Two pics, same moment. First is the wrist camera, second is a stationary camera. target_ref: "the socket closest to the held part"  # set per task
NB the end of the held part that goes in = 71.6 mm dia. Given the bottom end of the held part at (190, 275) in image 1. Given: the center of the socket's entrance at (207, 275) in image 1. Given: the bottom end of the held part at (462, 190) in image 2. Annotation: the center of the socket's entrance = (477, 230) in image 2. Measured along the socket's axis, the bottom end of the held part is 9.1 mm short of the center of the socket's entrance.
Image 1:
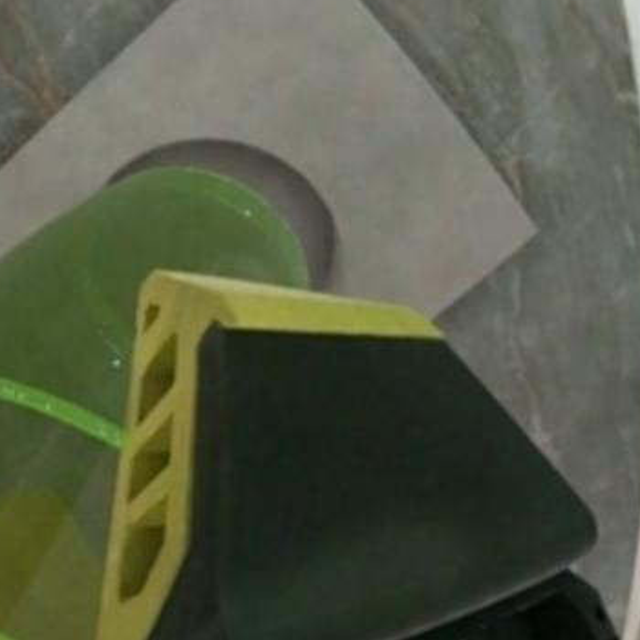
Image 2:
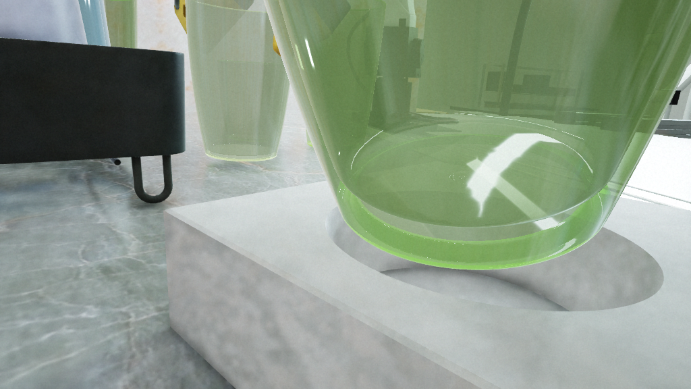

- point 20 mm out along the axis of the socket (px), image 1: (201, 302)
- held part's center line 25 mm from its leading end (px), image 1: (159, 333)
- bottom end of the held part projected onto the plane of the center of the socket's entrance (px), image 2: (458, 225)
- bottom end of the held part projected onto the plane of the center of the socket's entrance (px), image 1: (193, 263)

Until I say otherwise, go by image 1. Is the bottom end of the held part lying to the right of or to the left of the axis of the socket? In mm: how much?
4 mm left

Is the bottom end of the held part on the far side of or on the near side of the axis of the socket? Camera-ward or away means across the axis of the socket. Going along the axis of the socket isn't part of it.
near side

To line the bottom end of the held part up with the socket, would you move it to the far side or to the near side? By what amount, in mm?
2 mm to the far side

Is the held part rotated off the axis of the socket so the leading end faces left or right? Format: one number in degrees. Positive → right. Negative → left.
8.5

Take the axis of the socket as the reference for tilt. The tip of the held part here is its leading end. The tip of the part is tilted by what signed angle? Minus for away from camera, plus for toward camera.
+15.7°

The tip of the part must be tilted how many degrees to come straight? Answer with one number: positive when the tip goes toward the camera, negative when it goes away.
-15.7°
